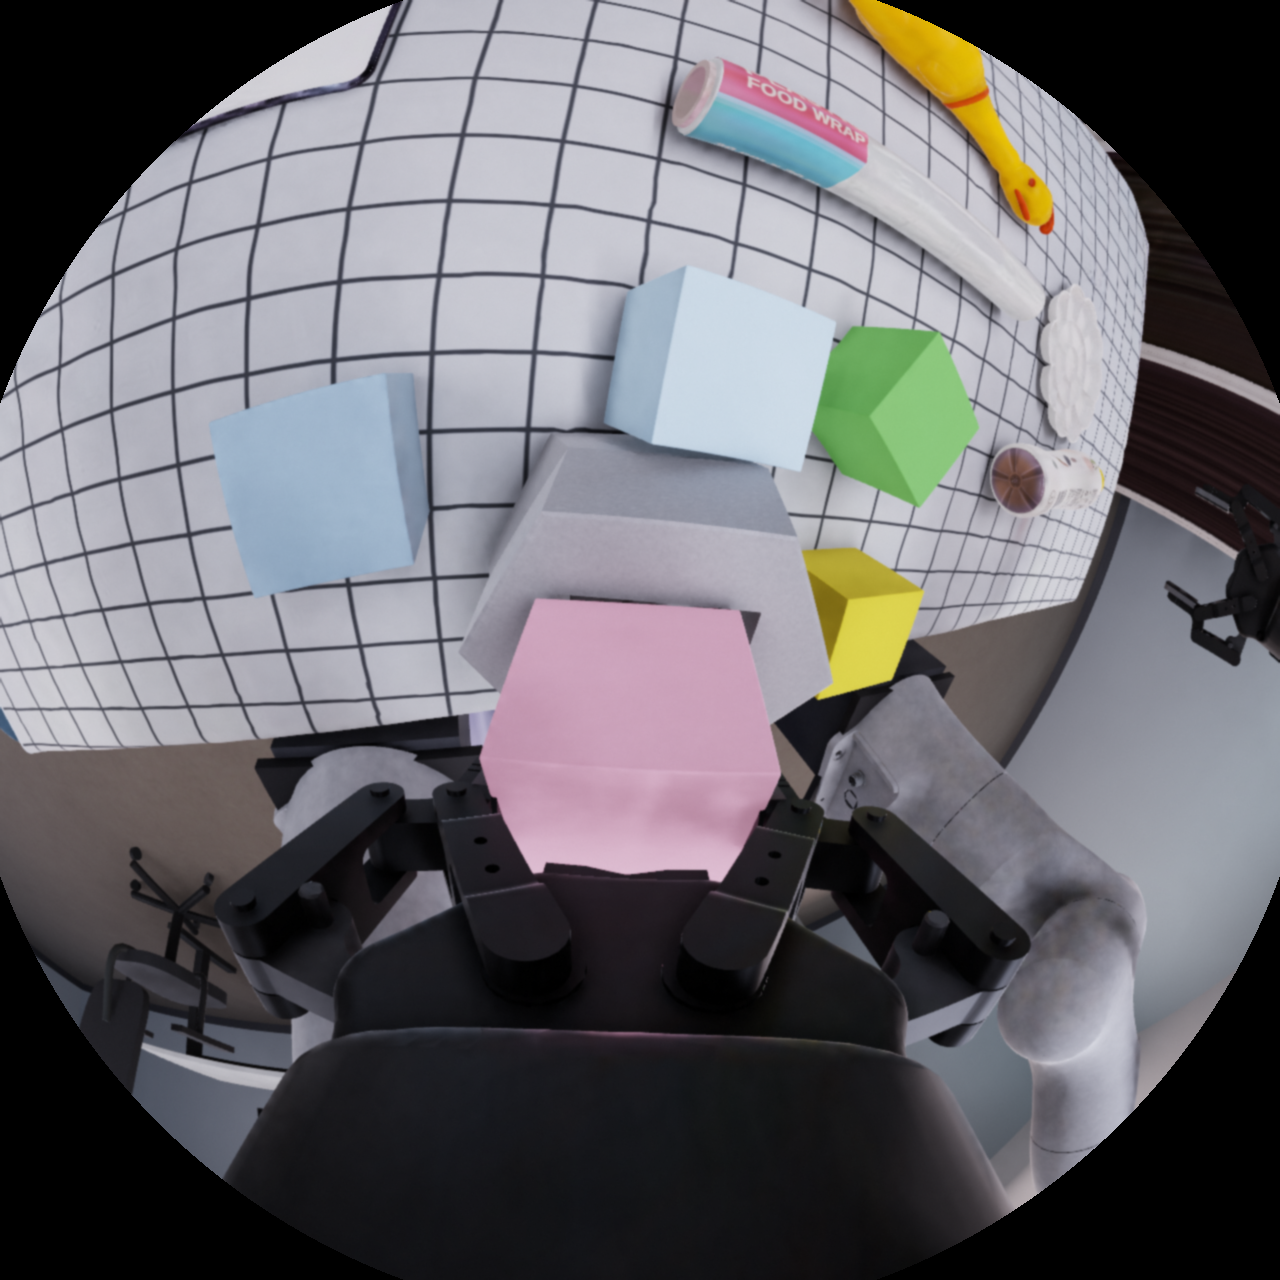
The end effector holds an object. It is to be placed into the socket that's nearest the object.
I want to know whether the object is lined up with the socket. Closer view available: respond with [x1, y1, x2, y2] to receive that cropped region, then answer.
[450, 520, 900, 970]
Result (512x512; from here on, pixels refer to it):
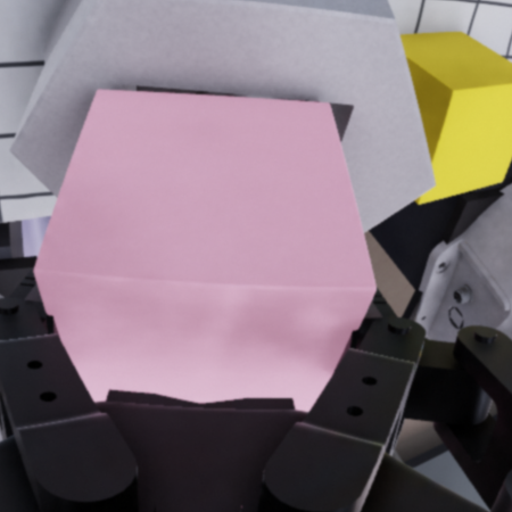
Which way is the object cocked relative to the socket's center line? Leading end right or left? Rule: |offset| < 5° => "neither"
neither
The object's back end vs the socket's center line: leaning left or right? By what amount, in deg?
0.6° right
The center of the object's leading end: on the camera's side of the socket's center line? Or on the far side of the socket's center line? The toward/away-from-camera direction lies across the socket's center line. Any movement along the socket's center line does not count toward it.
Camera's side
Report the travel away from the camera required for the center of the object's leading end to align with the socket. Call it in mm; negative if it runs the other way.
5.2
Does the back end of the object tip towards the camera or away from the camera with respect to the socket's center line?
Towards
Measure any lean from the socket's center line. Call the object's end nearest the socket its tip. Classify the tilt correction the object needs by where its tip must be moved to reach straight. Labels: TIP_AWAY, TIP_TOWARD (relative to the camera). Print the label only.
TIP_TOWARD
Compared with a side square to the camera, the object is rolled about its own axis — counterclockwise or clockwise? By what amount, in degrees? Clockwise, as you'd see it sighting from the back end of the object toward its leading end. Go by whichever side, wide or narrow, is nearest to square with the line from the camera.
0.7° clockwise
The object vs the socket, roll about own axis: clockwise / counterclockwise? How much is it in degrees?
1.8° counterclockwise
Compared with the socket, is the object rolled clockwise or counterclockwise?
Counterclockwise
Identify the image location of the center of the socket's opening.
(227, 171)
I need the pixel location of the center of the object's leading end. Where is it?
(208, 183)
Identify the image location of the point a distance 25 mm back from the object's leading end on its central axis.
(205, 239)
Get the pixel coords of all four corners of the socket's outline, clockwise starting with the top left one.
(120, 84), (354, 105), (306, 235), (129, 221)
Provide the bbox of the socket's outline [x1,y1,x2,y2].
[120, 84, 354, 235]
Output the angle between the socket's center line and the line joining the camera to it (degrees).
49.7
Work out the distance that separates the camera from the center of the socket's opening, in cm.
18.9 cm
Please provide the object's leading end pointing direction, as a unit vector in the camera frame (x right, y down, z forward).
[0.02, -0.60, 0.80]
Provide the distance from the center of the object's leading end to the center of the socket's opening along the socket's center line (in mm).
10.0
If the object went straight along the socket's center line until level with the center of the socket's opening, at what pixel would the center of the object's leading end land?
(209, 161)
